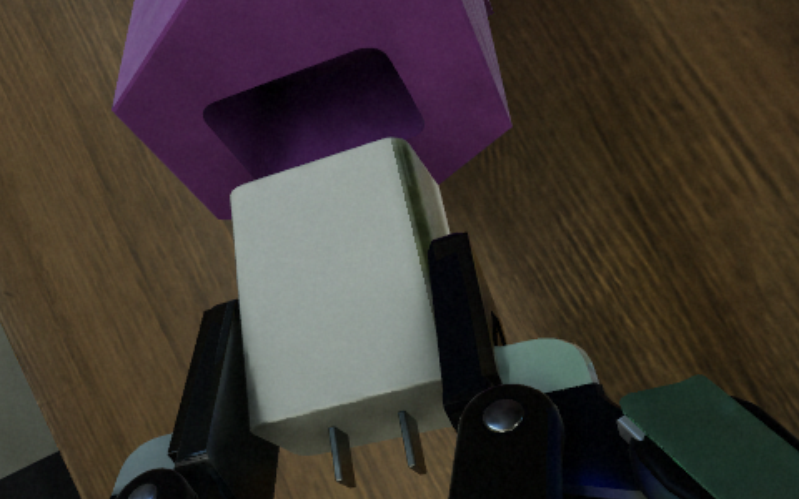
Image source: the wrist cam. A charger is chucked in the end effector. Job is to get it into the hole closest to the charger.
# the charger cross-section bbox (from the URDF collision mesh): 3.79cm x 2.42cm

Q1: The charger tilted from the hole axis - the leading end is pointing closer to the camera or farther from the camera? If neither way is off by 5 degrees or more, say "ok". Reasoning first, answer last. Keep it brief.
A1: If it were straight, the charger would be seen about 51° from end-on
It's seen about 54° from end-on
Its tail end leans 54 - 51 = 3° farther from the camera, so its leading end points closer to the camera
Answer: ok
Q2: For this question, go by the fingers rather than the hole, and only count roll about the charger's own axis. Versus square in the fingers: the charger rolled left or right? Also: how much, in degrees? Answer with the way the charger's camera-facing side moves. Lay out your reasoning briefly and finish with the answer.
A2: Across its leading end, its midline runs from (251, 219) to (424, 158)
Square in the fingers, that would run from (250, 217) to (425, 160)
So it's rolled about 2° left
Answer: 2 degrees left
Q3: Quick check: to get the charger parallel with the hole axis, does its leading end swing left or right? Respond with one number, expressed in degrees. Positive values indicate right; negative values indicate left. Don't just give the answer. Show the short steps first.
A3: Leading end at (334, 190)
50 mm back along its center line: (372, 434)
If it were straight, that would be at (343, 429)
The difference has a component of 29.6 px right
At about 6.14 px/mm, that's 29.6 / 6.14 = 4.8 mm
Its tail end leans asin(4.8 / 50) = 6° that way, so its leading end points left
Answer: 6
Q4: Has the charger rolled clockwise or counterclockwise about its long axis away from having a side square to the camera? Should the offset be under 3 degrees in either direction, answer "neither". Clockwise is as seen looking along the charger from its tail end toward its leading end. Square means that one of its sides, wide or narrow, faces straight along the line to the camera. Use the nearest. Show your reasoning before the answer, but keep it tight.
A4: Across its leading end, its midline runs from (251, 219) to (424, 158)
Square to the camera, that would run from (242, 204) to (428, 175)
So it's rolled about 18° counterclockwise
Answer: Counterclockwise
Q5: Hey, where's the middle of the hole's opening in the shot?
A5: (314, 120)
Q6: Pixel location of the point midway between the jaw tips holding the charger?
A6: (355, 305)
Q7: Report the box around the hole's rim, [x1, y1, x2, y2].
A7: [194, 38, 430, 186]
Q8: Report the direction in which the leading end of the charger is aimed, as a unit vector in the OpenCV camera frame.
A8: [-0.10, -0.83, 0.55]
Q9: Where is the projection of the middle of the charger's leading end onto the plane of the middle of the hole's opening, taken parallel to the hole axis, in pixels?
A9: (332, 118)
